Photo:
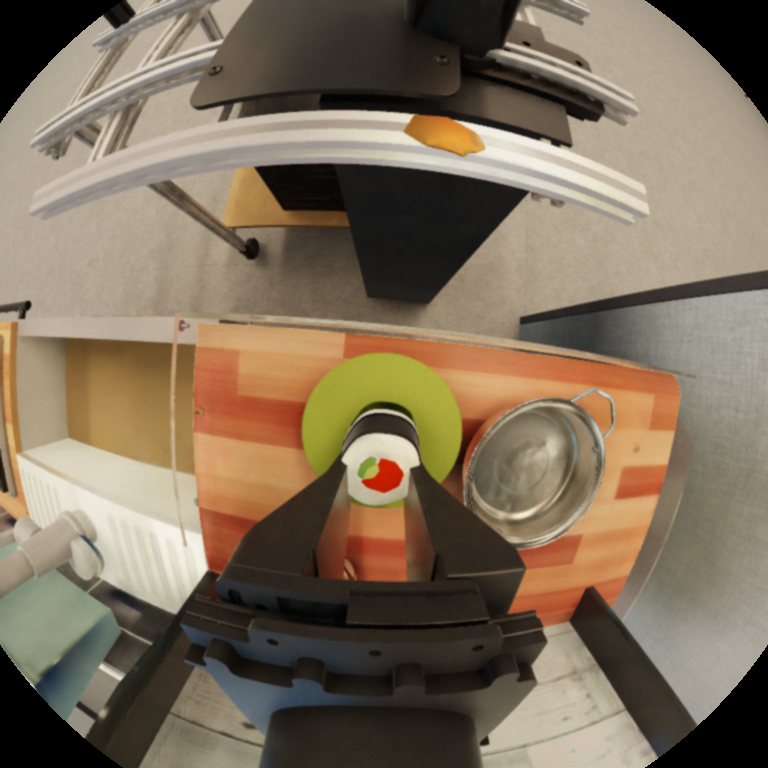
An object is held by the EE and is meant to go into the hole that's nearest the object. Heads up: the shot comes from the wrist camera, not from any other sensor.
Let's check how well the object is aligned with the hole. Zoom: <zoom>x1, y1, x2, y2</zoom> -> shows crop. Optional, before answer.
<zoom>310, 380, 450, 520</zoom>
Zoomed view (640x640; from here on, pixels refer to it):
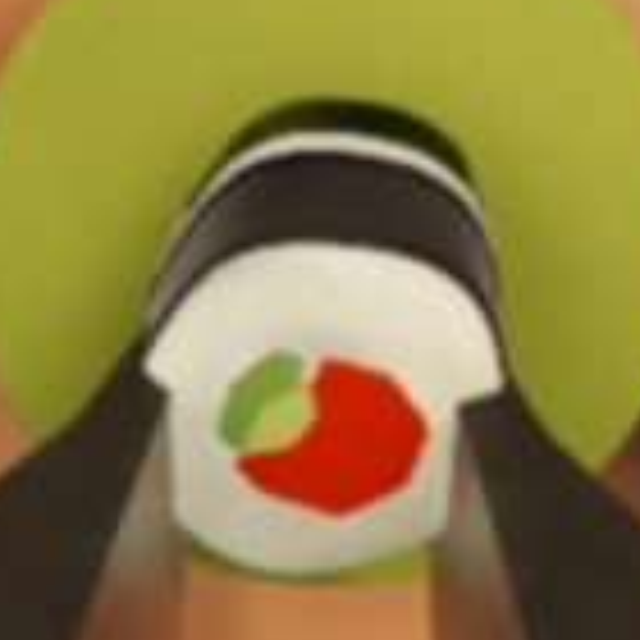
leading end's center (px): [325, 278]
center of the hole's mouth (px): [329, 253]
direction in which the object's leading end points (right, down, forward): [0.02, -0.26, 0.97]

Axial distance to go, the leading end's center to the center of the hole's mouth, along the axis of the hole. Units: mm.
Hard to tell from nearly end-on: about 9 to 27 mm. A look from the side would help.
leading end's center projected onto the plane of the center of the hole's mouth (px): [325, 251]

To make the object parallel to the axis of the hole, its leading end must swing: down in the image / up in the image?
down

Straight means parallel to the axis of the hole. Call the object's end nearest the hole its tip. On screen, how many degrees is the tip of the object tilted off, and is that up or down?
10°, up

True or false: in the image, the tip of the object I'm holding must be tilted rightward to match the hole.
False

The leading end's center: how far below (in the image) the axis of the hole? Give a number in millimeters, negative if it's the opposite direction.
0
